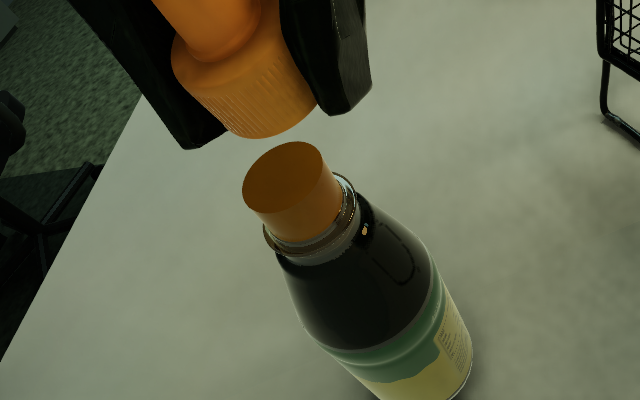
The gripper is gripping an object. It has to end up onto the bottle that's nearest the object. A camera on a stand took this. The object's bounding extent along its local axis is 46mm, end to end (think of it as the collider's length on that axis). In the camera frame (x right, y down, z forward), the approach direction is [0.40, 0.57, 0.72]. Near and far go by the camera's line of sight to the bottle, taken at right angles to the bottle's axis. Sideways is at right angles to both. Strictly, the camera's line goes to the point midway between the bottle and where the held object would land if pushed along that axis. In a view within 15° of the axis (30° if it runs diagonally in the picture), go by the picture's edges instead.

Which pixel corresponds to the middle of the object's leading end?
(273, 81)

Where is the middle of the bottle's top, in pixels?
(281, 175)

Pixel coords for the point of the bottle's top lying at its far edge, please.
(266, 151)

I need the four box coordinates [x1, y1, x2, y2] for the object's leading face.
[218, 25, 334, 140]

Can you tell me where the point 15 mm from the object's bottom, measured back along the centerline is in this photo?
(238, 41)

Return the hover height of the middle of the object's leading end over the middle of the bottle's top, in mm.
29

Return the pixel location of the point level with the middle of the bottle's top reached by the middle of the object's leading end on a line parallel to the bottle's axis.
(321, 156)

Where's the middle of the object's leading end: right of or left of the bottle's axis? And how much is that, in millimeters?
12 mm right

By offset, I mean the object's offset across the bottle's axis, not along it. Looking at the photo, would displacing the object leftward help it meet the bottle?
Yes

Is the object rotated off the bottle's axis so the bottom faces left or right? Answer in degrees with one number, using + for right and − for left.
8

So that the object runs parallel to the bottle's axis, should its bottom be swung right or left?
left

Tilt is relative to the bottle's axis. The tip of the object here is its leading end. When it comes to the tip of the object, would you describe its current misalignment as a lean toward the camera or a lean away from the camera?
Away

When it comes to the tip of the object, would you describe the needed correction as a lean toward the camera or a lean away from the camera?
Toward
